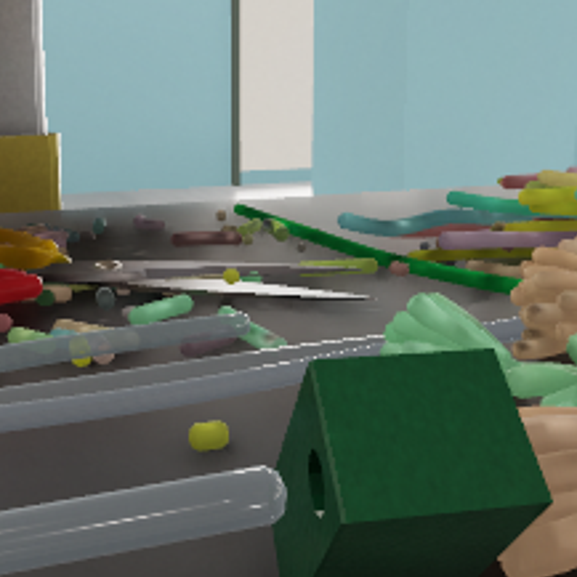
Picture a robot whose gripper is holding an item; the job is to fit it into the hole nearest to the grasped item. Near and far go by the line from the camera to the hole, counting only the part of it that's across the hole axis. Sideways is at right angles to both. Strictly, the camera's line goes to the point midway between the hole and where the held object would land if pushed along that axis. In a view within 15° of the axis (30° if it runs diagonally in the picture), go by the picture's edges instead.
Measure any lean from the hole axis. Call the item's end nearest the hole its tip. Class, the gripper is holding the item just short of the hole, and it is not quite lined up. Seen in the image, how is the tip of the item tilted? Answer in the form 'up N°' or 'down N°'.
up 5°
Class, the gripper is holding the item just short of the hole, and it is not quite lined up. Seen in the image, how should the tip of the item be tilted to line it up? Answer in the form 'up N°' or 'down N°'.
down 5°
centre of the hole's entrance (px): (316, 482)
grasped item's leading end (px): (286, 490)
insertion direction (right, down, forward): [0.98, -0.03, 0.18]
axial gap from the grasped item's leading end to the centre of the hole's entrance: 3.8 mm
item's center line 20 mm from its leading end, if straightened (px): (123, 506)
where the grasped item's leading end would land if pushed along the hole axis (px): (315, 488)
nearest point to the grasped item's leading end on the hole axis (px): (286, 485)
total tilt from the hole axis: 6 degrees
